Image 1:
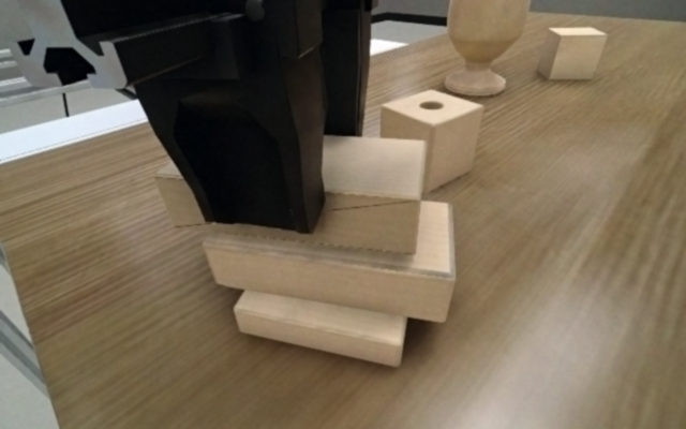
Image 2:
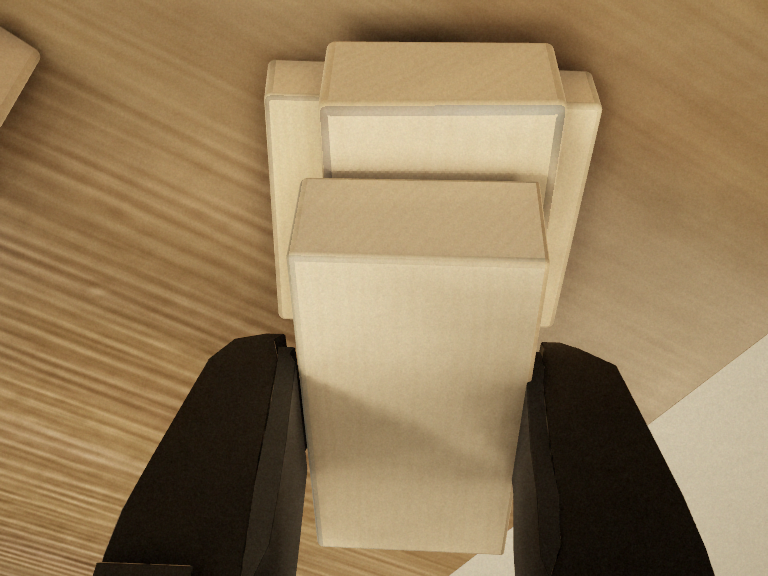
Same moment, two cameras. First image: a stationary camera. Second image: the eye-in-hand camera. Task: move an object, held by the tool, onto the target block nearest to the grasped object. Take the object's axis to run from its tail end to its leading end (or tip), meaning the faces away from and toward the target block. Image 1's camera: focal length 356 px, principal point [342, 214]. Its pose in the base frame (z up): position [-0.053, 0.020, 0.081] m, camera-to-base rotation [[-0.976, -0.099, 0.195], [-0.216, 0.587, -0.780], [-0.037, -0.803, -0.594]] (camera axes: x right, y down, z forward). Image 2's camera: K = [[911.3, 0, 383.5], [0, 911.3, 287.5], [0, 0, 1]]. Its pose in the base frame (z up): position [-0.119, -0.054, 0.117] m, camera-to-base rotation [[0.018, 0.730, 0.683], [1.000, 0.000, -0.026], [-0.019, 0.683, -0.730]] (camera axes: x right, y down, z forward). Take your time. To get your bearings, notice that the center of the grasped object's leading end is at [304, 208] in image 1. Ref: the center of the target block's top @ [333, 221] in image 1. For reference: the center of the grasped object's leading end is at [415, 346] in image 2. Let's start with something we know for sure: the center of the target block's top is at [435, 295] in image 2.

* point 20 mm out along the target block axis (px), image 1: [328, 151]
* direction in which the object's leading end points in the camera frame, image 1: [0.05, 0.81, 0.58]
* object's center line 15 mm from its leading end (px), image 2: [413, 429]
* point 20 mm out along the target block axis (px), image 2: [438, 408]
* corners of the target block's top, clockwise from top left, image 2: [315, 104], [570, 104], [522, 433], [338, 431]
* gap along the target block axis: 1 mm
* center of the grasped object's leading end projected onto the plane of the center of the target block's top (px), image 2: [415, 339]
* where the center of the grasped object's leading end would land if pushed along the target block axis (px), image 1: [304, 211]
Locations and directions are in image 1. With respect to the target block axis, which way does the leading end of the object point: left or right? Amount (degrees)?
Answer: right, 0.4°
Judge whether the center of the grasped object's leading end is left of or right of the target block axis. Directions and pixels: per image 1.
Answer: left
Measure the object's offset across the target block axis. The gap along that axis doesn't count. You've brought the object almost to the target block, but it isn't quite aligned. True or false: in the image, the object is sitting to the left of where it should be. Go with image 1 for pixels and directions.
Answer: True
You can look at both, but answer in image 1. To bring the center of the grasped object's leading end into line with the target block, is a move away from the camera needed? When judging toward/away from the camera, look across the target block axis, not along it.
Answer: no
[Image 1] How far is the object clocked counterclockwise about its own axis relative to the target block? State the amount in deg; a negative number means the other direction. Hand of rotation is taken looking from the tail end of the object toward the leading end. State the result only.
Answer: -0.3
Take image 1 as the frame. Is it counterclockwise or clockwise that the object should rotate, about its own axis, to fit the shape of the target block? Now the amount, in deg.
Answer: counterclockwise, 0.3°
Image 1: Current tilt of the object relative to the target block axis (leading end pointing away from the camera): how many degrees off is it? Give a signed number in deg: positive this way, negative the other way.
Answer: -1.2
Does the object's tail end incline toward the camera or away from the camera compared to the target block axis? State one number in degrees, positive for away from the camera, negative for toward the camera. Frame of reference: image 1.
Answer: 1.2
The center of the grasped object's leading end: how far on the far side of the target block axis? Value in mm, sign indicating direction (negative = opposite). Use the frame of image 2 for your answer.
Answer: 9
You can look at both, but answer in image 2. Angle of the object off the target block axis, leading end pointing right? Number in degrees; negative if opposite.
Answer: 1.0
